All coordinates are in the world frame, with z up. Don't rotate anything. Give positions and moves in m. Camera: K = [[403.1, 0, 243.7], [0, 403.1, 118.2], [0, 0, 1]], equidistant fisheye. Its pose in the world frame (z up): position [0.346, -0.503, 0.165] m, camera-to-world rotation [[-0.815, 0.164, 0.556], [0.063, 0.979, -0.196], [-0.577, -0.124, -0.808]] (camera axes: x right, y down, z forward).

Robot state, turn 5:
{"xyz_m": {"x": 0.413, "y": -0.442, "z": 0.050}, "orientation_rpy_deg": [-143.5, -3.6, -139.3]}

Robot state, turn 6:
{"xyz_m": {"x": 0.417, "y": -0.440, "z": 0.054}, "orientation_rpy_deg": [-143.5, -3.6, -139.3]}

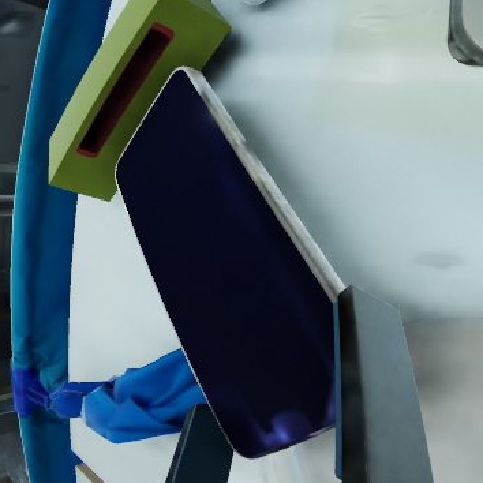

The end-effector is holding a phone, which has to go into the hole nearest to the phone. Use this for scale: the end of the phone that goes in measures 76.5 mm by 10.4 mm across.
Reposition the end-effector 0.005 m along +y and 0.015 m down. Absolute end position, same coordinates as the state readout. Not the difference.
{"x": 0.417, "y": -0.435, "z": 0.039}
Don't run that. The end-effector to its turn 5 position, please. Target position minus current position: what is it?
{"x": -0.004, "y": -0.002, "z": -0.004}
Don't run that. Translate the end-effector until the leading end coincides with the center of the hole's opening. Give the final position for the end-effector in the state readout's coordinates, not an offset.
{"x": 0.424, "y": -0.452, "z": 0.068}
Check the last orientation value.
[-143.5, -3.6, -139.3]
